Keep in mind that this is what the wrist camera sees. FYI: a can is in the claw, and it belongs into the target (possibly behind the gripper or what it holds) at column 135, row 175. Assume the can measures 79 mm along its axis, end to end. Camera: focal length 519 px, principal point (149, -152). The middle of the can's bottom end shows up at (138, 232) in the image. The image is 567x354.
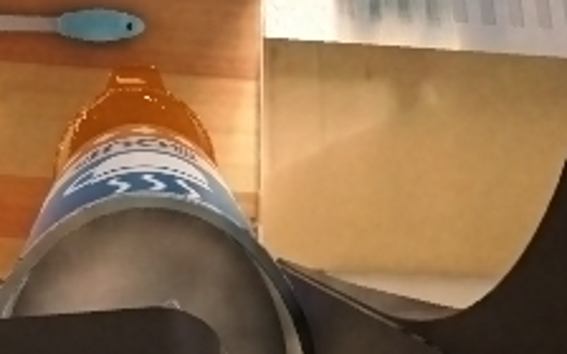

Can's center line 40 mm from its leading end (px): (141, 294)
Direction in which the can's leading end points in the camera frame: [-0.04, 0.31, 0.95]
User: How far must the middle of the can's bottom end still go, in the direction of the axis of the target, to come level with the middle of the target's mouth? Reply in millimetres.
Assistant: Can't tell exactly from this far: probably 79 to 111 mm. A closer look would settle it.
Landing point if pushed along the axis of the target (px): (135, 151)
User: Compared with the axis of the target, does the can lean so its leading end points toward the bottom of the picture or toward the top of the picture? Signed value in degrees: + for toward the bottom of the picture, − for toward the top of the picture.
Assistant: 1
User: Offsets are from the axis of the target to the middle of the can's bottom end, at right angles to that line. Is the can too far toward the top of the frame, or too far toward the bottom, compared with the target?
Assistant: Too far toward the top
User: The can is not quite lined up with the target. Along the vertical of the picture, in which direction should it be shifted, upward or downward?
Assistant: Downward
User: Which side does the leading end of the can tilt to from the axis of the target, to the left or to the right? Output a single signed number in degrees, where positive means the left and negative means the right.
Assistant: 0
